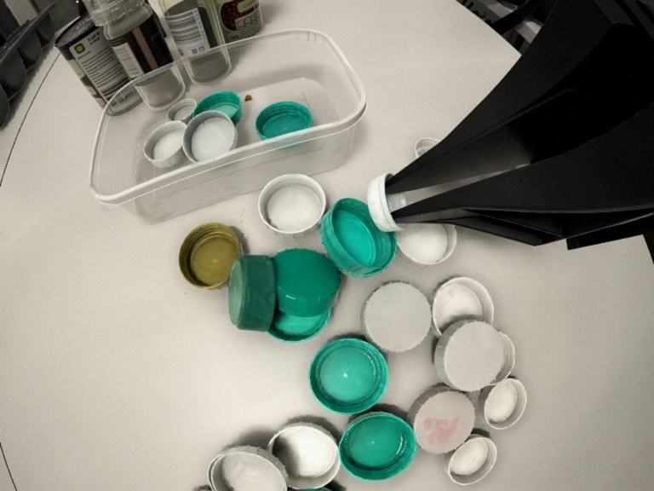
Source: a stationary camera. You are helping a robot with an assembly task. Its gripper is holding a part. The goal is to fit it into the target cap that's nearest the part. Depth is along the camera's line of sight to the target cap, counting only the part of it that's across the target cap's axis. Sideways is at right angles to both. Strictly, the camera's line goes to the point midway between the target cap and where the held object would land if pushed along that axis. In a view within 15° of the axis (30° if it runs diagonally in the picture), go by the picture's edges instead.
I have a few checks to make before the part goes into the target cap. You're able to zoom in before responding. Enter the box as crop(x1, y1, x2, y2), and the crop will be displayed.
crop(290, 160, 440, 310)
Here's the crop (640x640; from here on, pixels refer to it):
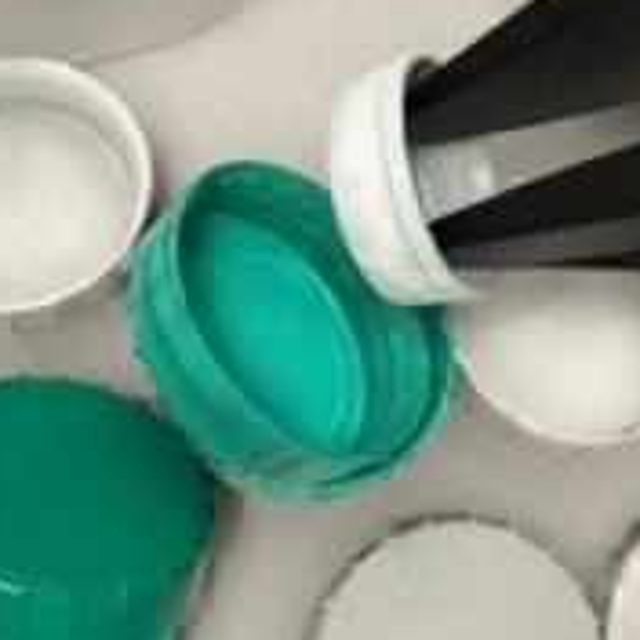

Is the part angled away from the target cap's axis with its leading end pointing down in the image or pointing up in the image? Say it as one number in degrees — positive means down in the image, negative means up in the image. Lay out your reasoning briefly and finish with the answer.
Leading end at [375, 194]
10 mm back along its center line: [455, 174]
If it were straight, that would be at [437, 148]
The difference has a component of 31.3 px down in the image
At about 9.2 px/mm, that's 31.3 / 9.2 = 3.4 mm
Its tail end leans asin(3.4 / 10) = 20° that way, so its leading end points up in the image
So: -20

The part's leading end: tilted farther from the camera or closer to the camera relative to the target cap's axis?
Closer
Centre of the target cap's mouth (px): [311, 303]
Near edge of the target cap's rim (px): [223, 369]
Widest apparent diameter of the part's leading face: 231 px
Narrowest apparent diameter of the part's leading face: 91 px
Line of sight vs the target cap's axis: 53°
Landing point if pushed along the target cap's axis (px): [283, 260]
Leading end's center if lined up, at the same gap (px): [405, 240]
